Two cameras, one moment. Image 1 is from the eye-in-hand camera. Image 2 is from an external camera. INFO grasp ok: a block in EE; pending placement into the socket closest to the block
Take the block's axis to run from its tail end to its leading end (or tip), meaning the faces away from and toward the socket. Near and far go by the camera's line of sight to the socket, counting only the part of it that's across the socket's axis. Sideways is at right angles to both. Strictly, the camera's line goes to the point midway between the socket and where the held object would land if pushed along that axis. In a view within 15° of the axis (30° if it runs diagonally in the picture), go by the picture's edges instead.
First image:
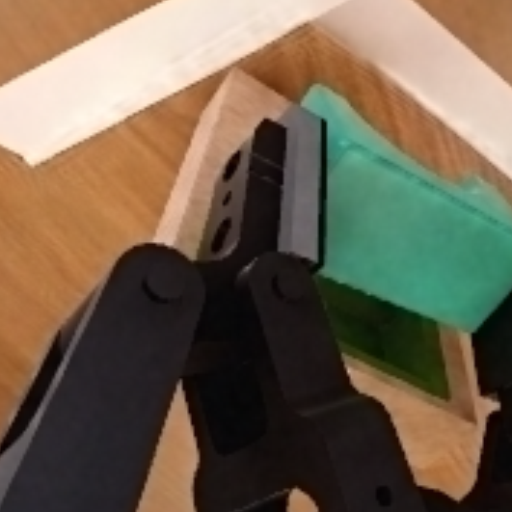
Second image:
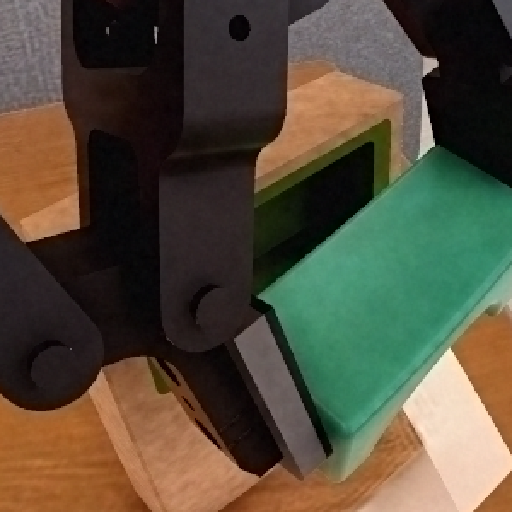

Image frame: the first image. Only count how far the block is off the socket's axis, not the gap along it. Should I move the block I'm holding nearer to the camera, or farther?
I should move it farther.

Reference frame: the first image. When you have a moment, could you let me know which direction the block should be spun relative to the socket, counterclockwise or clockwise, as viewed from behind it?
Clockwise

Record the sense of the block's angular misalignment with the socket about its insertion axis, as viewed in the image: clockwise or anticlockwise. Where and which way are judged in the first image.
anticlockwise

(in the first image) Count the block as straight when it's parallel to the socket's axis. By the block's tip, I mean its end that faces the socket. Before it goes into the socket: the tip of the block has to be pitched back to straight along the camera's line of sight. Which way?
Away from the lens

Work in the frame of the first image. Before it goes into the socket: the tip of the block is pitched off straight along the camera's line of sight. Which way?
Toward the lens

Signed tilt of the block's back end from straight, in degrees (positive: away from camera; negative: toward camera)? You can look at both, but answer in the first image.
+8.1°

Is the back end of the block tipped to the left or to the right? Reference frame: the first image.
left

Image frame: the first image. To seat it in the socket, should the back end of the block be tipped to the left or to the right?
right

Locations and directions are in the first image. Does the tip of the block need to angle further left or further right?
Further left
